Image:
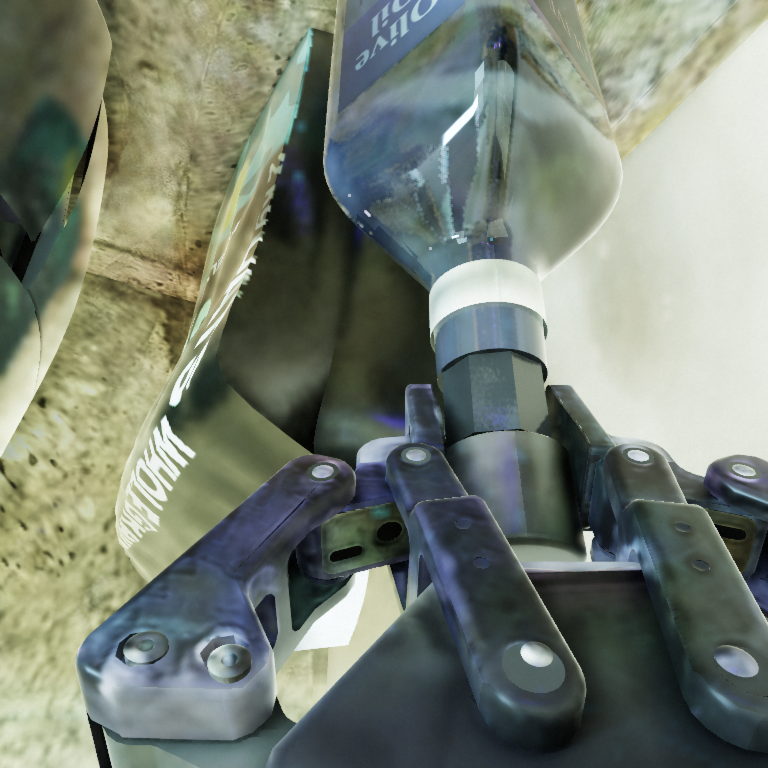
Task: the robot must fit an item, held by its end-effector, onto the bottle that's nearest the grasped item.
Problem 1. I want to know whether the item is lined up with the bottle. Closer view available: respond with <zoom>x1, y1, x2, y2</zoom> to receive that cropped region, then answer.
<zoom>390, 380, 580, 570</zoom>
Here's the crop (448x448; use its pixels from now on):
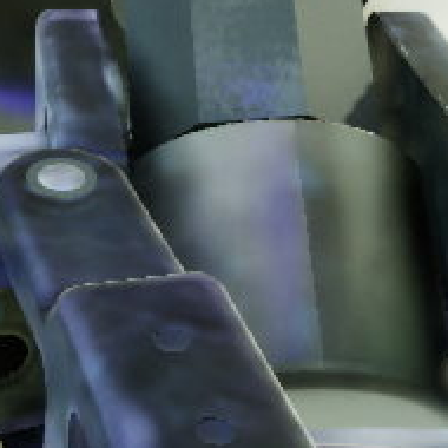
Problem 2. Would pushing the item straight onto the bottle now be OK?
Not yet. Tilt the item's tail end 4° away from the camera, pivoting on its leading end. Then guide it straight on.
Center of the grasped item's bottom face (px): [262, 198]
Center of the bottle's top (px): [257, 172]
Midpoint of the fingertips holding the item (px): [230, 81]
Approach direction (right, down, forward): [0.00, -0.86, 0.51]
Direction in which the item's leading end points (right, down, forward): [0.01, -0.81, 0.58]
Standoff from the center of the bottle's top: 2.9 mm
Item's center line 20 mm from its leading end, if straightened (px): [281, 391]
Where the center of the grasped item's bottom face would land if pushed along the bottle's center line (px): [259, 173]
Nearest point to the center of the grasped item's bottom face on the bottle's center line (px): [260, 197]
